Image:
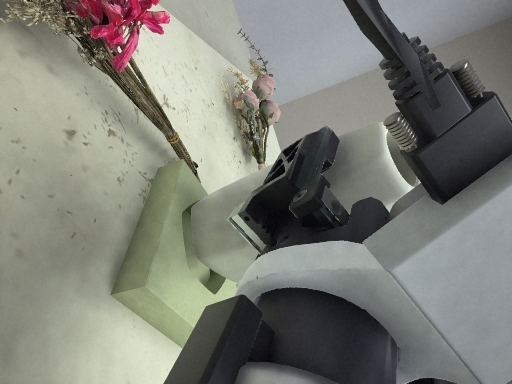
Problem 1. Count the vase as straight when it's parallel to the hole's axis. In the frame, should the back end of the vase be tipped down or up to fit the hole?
down
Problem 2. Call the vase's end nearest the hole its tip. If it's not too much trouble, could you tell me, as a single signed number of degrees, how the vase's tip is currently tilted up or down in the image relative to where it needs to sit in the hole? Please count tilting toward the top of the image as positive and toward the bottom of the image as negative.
-5°
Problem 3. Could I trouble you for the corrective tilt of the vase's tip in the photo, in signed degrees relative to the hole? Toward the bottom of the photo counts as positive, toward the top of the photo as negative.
-5°
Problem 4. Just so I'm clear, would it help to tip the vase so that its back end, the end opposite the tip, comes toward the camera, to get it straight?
No
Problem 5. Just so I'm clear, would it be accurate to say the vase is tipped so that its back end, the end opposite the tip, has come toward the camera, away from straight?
Yes
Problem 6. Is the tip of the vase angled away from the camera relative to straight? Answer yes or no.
yes
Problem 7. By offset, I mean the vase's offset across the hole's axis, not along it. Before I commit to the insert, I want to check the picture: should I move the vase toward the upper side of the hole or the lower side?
Move it toward the lower side in the picture.
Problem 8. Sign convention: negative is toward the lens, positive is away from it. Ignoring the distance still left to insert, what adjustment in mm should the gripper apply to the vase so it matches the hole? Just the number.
-3.8
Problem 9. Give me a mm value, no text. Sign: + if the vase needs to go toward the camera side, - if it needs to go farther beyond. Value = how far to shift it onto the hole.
3.8
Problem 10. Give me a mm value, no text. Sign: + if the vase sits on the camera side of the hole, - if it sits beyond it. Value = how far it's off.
-3.8
